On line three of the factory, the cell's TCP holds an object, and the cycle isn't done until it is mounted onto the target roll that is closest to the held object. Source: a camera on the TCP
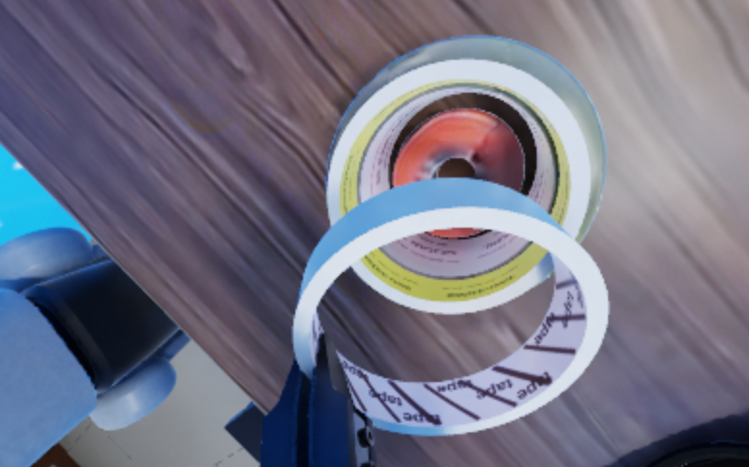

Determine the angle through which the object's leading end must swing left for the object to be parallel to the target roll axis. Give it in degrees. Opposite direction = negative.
-19
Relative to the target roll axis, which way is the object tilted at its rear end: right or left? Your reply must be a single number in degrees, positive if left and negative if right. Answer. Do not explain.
-19
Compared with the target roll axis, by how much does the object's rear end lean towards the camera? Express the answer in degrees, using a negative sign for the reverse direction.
-6
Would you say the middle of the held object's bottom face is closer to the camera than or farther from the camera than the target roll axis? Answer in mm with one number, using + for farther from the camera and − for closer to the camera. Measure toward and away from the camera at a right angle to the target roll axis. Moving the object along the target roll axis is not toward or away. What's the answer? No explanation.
+32
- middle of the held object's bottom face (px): x=429, y=306
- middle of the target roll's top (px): x=442, y=204
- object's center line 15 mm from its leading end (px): x=436, y=333
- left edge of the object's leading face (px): x=301, y=286
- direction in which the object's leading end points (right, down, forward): [0.07, -0.59, 0.81]
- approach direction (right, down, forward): [0.37, -0.42, 0.83]
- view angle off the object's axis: 39°
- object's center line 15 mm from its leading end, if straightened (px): x=423, y=325
